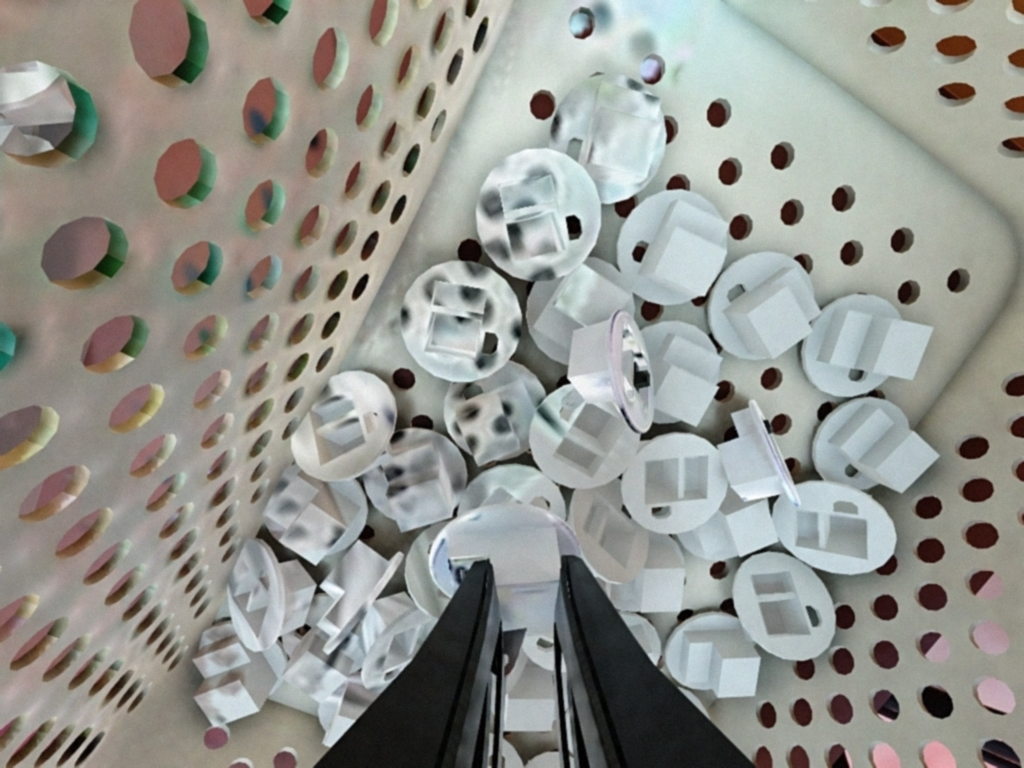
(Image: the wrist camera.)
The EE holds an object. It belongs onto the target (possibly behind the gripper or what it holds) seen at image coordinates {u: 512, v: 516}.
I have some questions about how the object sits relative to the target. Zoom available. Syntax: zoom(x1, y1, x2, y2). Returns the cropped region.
zoom(300, 290, 770, 760)
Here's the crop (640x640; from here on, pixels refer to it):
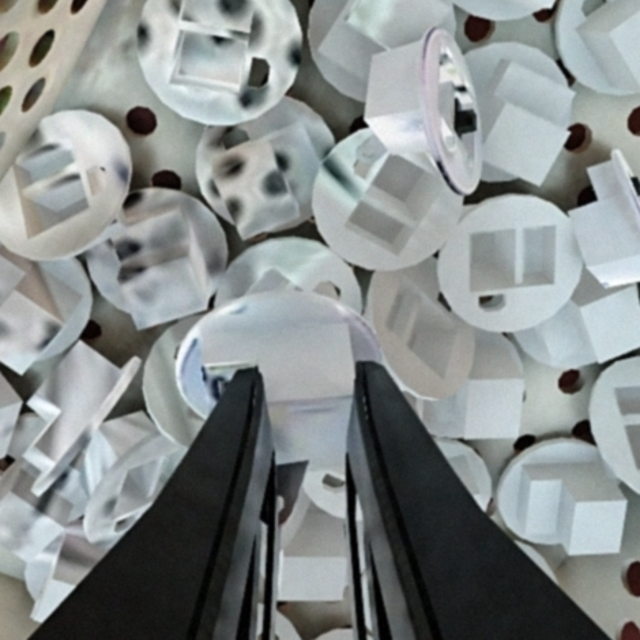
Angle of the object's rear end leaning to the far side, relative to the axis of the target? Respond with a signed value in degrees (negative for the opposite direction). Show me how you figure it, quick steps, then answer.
If it were straight, the object would be seen about 34° from end-on
It's seen about 49° from end-on
Its rear end leans 49 - 34 = 15° to the far side, so its leading end points to the near side
Answer: 15
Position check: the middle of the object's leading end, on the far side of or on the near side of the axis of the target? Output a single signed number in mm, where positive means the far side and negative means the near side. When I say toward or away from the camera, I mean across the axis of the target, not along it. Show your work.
Leading end at [279, 359], target at [288, 308]
Gap along the axis ≈ 34.9 mm
Pushed straight on, it lands at [272, 266]
Its miss has a component of 43.5 px to the near side
Scale that way ≈ 4.1 px/mm
Offset = 43.5 / 4.1 = 10.6 mm
Answer: -10.6
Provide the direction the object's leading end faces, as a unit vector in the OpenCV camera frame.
[-0.07, -0.48, 0.88]
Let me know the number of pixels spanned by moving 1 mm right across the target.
4.4
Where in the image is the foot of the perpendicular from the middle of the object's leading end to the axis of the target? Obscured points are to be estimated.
[300, 412]
